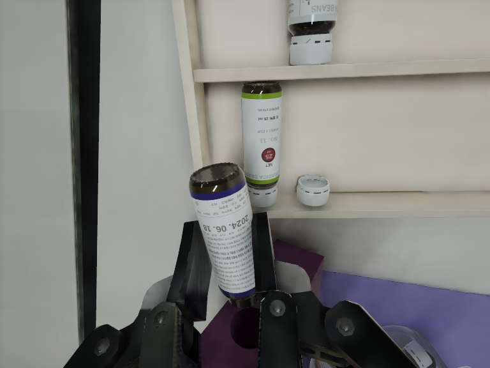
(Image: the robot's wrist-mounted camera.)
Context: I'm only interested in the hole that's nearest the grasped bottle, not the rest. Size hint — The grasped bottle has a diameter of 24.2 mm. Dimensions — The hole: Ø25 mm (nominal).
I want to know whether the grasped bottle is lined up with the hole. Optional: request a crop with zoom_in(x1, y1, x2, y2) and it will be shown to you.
zoom_in(80, 88, 360, 368)
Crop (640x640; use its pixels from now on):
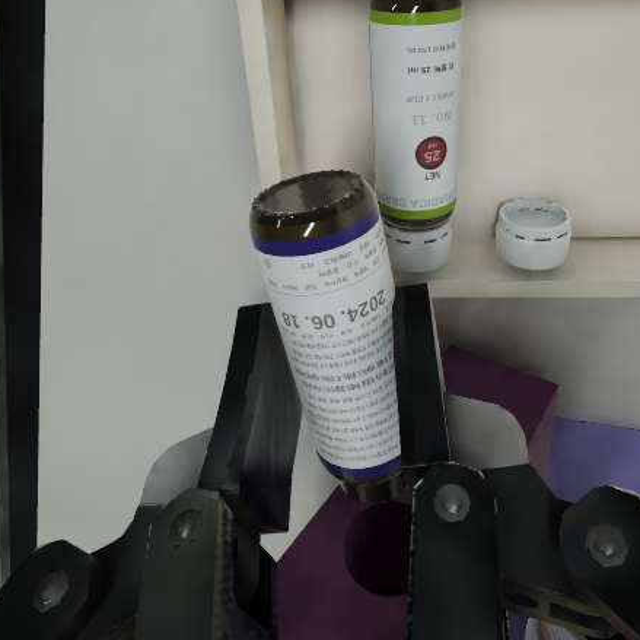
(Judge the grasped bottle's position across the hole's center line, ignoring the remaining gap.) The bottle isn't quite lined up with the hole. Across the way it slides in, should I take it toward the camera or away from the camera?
away
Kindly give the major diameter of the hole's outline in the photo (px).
97 px
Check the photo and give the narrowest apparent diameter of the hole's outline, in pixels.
94 px
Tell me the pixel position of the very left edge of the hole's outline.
(342, 548)
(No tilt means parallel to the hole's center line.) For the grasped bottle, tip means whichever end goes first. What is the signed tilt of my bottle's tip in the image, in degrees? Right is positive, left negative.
8.0°
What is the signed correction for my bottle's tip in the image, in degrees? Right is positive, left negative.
-8.0°
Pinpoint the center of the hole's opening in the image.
(391, 545)
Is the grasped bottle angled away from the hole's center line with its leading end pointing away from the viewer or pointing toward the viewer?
toward
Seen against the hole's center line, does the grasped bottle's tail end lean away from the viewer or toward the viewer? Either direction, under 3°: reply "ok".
away
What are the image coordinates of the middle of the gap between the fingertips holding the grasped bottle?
(346, 322)
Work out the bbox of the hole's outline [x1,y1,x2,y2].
[342, 501, 440, 596]
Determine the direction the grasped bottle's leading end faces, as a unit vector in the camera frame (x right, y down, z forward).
[0.18, 0.89, 0.41]
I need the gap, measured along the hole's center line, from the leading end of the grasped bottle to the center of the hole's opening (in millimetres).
30 mm
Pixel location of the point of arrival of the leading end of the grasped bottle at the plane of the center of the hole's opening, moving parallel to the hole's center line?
(382, 549)
